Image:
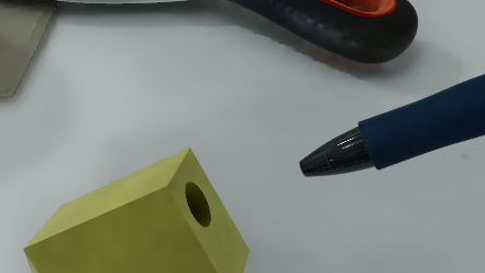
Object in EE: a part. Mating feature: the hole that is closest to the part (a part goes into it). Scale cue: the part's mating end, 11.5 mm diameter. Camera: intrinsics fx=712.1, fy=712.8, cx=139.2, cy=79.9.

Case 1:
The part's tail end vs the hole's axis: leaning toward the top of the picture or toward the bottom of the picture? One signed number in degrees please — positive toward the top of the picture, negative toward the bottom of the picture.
-3
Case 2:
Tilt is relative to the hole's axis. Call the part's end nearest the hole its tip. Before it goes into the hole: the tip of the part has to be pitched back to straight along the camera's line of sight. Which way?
Away from the lens
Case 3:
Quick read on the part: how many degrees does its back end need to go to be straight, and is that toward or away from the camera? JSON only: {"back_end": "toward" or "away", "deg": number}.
{"back_end": "toward", "deg": 5}
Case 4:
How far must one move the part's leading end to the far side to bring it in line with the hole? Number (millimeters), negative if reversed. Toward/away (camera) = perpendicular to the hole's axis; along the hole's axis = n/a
+5.7
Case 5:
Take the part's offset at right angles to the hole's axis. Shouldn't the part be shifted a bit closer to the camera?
No
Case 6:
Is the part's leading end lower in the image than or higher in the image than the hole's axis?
Lower
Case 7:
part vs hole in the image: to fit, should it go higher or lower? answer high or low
high
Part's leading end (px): [302, 169]
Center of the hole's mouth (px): [198, 204]
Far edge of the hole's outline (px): [206, 200]
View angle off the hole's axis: 67 degrees
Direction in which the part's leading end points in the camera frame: [-0.87, 0.37, 0.33]
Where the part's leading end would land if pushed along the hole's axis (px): [192, 214]
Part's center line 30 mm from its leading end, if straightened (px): [430, 117]
